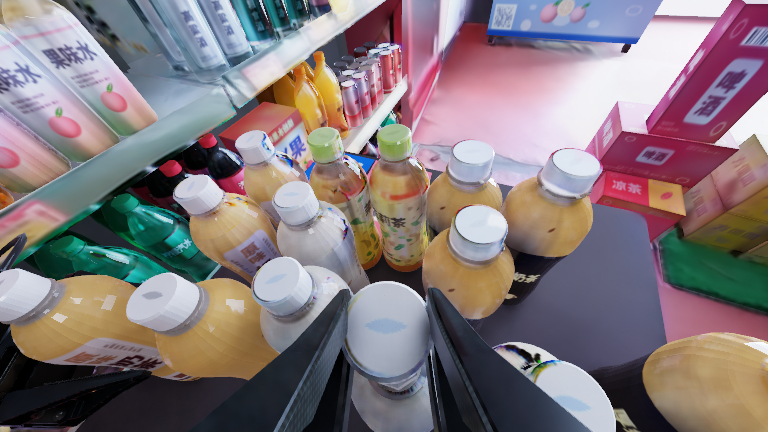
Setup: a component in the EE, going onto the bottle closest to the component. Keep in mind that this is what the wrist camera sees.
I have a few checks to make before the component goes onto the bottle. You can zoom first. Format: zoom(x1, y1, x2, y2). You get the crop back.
zoom(300, 240, 470, 410)
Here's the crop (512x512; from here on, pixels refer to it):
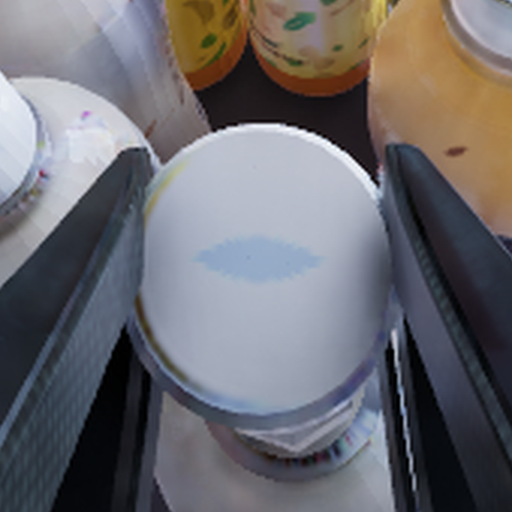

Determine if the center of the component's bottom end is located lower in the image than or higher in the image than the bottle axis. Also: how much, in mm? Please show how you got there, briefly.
Leading end at (267, 287), bottle at (284, 346)
Gap along the axis ≈ 30.5 mm
Pushed straight on, it lands at (280, 335)
Its miss has a component of 10.4 px toward the top of the picture
Scale that way ≈ 7.15 px/mm
Offset = 10.4 / 7.15 = 1.5 mm
Answer: 1.5 mm higher

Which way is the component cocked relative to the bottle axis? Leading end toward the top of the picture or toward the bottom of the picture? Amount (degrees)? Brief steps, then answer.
Leading end at (267, 287)
10 mm back along its center line: (263, 273)
If it were straight, that would be at (262, 266)
The difference has a component of 6.8 px toward the bottom of the picture
At about 9.2 px/mm, that's 6.8 / 9.2 = 0.7 mm
Its top leans asin(0.7 / 10) = 4° that way, so its leading end points toward the top of the picture
Answer: 4° up

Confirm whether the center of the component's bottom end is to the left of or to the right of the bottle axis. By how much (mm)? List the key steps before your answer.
Leading end at (267, 287), bottle at (284, 346)
Gap along the axis ≈ 30.5 mm
Pushed straight on, it lands at (280, 335)
Its miss has a component of 3.8 px to the left
Scale that way ≈ 6.4 px/mm
Offset = 3.8 / 6.4 = 0.6 mm
Answer: 0.6 mm left
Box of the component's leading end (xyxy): [146, 164, 391, 434]
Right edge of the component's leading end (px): (392, 285)
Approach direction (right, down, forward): [0.08, 0.61, 0.79]
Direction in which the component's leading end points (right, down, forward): [0.07, 0.55, 0.83]
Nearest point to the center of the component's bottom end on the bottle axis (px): (272, 300)
